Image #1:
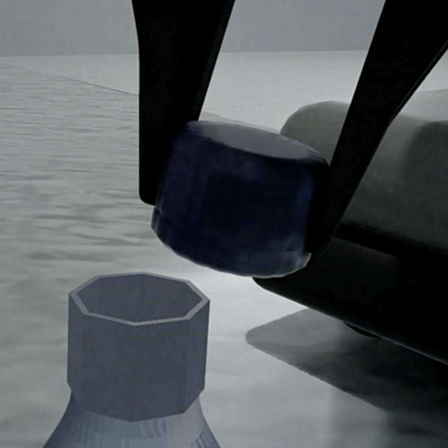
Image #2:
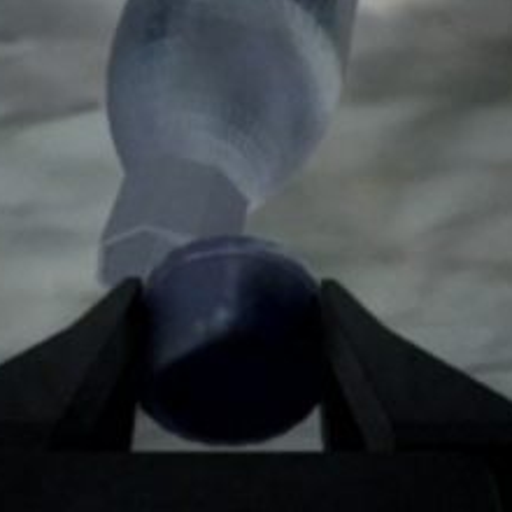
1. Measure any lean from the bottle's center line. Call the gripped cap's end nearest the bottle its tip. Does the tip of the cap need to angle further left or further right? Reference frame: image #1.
Further right
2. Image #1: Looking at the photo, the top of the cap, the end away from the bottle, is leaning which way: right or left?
right
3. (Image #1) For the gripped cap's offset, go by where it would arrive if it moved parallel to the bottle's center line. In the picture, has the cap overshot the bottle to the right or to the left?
It has overshot to the right.
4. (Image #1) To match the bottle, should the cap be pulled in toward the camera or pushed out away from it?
Pulled in
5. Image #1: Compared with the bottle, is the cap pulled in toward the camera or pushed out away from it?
Pushed out
